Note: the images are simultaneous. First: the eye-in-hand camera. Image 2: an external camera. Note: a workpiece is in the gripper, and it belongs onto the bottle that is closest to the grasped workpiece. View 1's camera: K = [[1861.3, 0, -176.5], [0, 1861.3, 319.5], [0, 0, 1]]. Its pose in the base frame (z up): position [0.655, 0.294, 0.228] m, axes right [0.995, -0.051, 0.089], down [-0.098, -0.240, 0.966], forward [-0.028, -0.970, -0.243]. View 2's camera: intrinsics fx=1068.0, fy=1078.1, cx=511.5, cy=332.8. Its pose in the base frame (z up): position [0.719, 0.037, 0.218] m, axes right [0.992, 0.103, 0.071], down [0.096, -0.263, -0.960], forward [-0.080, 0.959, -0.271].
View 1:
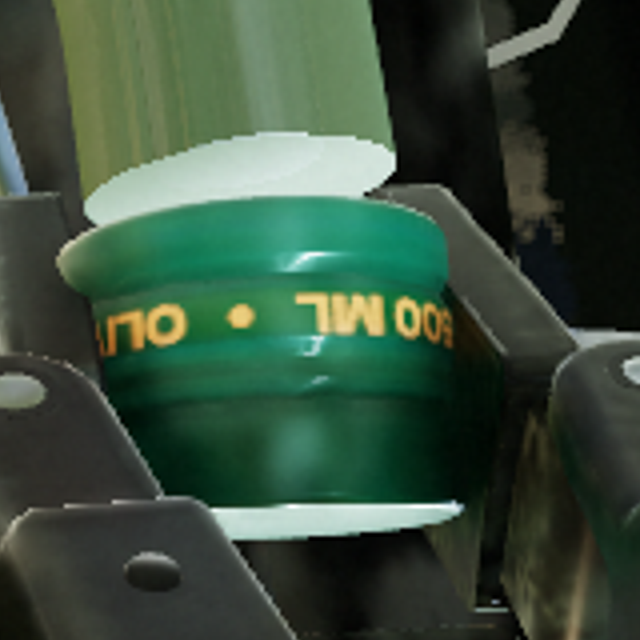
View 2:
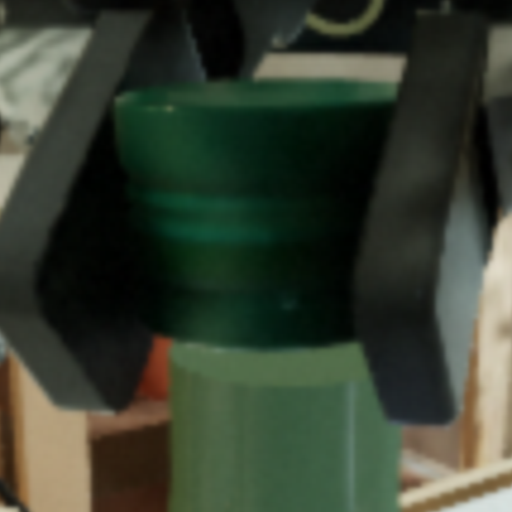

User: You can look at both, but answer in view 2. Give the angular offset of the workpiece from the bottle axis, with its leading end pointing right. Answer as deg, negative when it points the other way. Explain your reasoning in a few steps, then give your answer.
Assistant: Leading end at (289, 310)
20 mm back along its center line: (276, 121)
If it were straight, that would be at (291, 121)
The difference has a component of 15.1 px left
At about 9.95 px/mm, that's 15.1 / 9.95 = 1.5 mm
Its tail end leans asin(1.5 / 20) = 4° that way, so its leading end points right
Final answer: 4
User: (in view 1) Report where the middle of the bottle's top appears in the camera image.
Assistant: (238, 188)
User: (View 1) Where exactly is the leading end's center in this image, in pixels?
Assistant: (244, 241)
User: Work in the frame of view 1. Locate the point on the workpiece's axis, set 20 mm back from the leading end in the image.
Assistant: (262, 484)
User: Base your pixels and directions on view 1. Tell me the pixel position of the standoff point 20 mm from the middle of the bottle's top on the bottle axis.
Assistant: (273, 427)
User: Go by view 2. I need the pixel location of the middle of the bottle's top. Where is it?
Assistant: (289, 348)
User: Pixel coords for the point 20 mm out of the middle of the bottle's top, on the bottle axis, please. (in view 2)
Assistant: (292, 164)
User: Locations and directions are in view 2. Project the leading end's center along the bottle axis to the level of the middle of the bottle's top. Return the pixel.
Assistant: (288, 349)
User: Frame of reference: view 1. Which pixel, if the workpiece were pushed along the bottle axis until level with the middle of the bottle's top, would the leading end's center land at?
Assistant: (237, 189)
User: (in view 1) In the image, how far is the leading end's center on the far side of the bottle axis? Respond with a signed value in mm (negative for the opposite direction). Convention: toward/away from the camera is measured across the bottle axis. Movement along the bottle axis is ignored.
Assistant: 0.3
